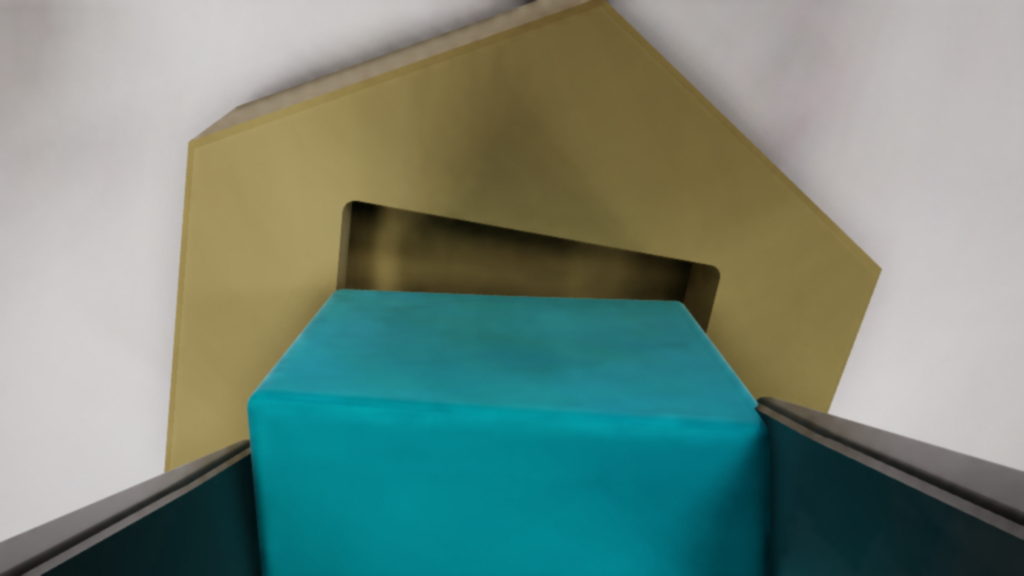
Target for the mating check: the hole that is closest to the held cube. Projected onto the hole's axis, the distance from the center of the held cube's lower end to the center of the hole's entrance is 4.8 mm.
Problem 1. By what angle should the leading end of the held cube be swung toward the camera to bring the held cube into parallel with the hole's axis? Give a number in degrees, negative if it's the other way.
7

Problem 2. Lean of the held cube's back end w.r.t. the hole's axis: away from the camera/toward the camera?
Toward

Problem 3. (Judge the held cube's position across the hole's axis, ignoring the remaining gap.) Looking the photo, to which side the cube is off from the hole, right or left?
Left

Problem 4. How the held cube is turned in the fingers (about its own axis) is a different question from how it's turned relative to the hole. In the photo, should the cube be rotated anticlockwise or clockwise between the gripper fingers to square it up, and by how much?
It should be rotated 8° anticlockwise between the fingers.

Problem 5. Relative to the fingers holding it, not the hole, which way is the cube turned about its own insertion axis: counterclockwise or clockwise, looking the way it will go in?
Clockwise

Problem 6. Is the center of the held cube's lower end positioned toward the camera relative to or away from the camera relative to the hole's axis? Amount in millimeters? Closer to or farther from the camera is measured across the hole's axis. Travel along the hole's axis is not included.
Away, 4.5 mm

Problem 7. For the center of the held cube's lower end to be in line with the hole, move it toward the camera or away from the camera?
Toward

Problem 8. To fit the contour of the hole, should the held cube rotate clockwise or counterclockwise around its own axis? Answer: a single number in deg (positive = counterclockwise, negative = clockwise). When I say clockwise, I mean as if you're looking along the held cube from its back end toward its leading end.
-8

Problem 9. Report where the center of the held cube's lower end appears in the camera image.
(510, 440)

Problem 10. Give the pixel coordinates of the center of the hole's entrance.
(512, 390)

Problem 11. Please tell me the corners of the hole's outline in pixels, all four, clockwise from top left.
(347, 199), (737, 269), (649, 549), (304, 503)

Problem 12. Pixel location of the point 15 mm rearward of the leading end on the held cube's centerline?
(515, 495)

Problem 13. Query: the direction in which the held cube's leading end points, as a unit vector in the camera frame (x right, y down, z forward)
[-0.04, -0.25, 0.97]

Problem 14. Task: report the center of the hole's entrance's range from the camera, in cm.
11.7 cm

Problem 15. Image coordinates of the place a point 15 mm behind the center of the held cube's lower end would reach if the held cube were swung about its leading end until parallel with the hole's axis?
(517, 509)

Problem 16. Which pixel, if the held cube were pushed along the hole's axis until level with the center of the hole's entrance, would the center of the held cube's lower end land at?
(508, 421)

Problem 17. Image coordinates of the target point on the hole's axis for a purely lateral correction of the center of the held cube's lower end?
(514, 408)
